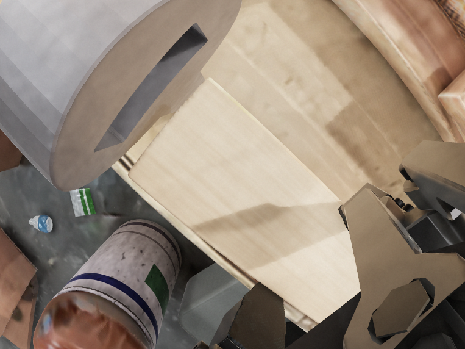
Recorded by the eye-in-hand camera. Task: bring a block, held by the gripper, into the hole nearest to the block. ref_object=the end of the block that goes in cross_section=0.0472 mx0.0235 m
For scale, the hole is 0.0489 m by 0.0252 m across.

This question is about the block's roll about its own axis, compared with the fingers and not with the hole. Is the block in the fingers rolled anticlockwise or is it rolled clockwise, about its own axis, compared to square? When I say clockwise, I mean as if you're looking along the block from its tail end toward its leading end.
clockwise
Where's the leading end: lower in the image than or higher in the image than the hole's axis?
lower
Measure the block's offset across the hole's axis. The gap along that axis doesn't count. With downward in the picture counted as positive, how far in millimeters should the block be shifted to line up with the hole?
-5.2 mm
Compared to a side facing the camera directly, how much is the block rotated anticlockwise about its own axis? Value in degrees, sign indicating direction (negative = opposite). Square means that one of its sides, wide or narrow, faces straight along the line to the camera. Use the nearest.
6
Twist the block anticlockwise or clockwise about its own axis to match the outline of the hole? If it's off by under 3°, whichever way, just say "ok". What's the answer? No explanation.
anticlockwise
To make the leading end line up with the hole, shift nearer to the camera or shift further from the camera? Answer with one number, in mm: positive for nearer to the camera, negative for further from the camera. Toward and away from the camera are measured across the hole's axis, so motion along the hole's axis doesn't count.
22.0
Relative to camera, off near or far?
Far
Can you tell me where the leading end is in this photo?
(170, 126)
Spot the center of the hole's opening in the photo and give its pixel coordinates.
(151, 89)
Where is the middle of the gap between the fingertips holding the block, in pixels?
(310, 244)
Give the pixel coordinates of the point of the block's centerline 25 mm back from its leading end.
(216, 166)
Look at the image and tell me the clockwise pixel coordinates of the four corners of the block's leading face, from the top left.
(208, 75), (212, 86), (142, 168), (125, 175)
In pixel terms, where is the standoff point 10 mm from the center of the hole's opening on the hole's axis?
(172, 108)
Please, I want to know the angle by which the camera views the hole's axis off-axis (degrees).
73°
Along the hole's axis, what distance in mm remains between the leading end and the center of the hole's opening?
9.8 mm
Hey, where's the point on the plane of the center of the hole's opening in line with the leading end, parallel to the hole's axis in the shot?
(153, 110)
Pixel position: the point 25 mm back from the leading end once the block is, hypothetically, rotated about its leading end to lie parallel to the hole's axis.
(216, 166)
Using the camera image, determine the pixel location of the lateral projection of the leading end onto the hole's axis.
(172, 107)
